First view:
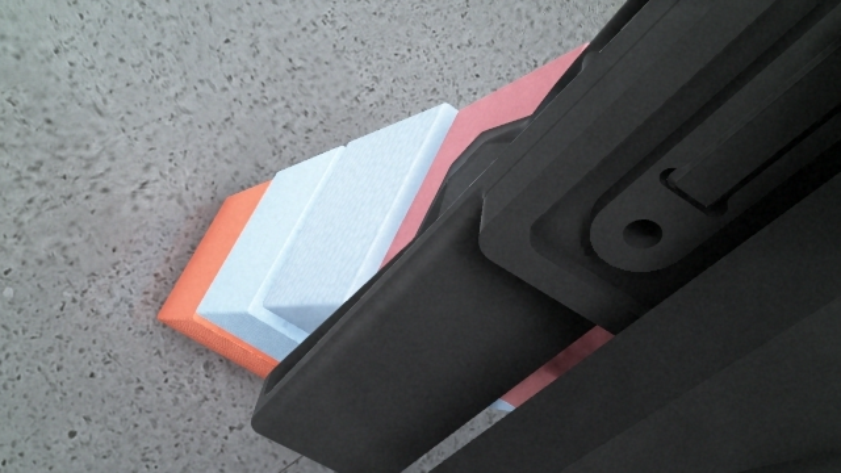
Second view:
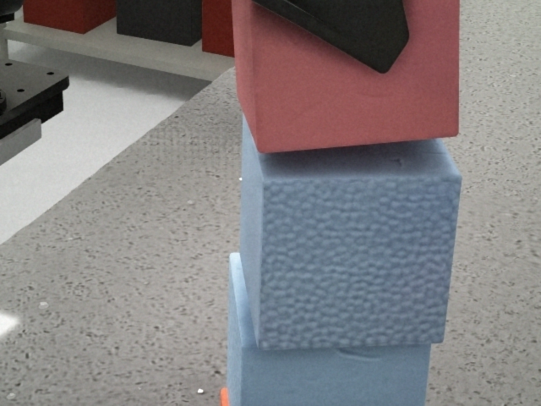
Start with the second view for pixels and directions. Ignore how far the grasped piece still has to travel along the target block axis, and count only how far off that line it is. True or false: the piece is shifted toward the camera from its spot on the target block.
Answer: True
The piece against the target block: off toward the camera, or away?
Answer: toward the camera
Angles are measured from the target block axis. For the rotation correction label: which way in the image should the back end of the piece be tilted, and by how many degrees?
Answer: Right, 5°
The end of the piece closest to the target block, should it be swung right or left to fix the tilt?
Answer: It should be swung left.
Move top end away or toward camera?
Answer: toward
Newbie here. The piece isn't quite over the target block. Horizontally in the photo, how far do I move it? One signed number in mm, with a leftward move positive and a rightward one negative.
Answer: -1.8 mm
